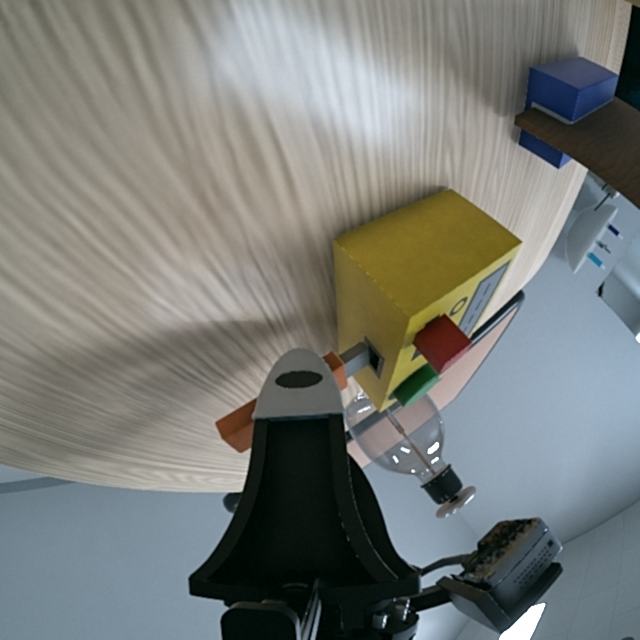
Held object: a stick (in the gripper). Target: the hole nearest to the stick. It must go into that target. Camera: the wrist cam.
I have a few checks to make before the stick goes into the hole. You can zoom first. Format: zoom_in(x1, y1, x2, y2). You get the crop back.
zoom_in(310, 290, 410, 390)
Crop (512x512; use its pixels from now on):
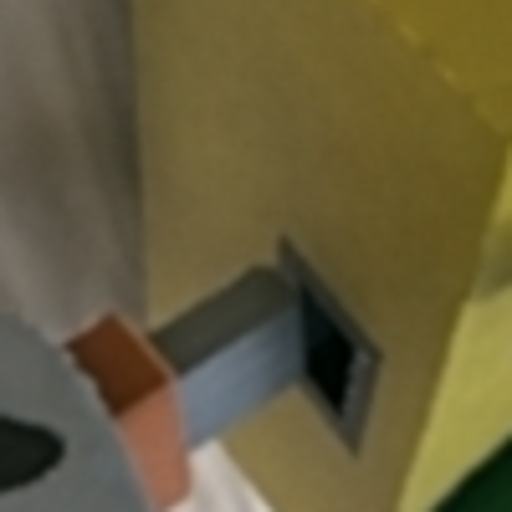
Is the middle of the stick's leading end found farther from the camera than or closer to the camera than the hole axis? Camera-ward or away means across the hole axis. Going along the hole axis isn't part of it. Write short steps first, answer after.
Leading end at (290, 315), hole at (321, 351)
Gap along the axis ≈ 3.3 mm
Pushed straight in, it lands at (320, 296)
Its miss has a component of 29.0 px closer to the camera
Scale that way ≈ 3.55 px/mm
Offset = 29.0 / 3.55 = 8.2 mm
Answer: Closer
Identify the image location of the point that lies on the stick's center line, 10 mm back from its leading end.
(198, 376)
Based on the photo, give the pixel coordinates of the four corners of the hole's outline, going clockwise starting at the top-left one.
(301, 284), (353, 347), (339, 414), (292, 355)
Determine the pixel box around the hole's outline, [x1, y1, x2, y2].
[292, 284, 353, 414]
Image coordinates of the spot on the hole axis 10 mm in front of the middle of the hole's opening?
(233, 407)
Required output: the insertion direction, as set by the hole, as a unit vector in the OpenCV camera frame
[0.85, -0.48, 0.23]
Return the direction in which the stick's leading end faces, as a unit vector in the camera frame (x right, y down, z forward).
[0.83, -0.49, 0.26]
